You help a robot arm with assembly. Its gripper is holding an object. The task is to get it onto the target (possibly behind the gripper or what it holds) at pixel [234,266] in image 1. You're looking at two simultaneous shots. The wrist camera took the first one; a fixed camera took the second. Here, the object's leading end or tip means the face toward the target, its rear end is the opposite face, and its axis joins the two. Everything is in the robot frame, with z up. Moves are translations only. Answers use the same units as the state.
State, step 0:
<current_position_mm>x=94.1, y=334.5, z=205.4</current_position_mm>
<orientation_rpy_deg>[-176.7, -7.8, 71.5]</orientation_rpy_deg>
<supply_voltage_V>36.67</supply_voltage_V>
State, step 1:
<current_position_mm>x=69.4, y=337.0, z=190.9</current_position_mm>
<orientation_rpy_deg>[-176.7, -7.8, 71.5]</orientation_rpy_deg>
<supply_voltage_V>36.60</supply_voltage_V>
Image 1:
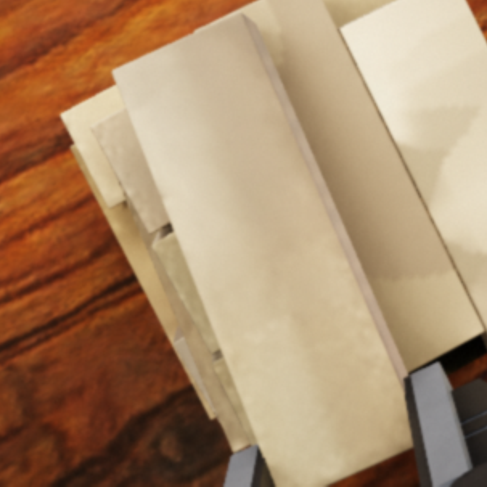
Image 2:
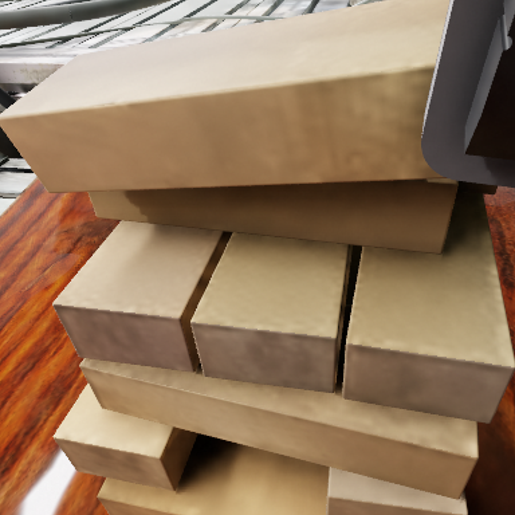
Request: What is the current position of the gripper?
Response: x=69.4, y=337.0, z=190.9
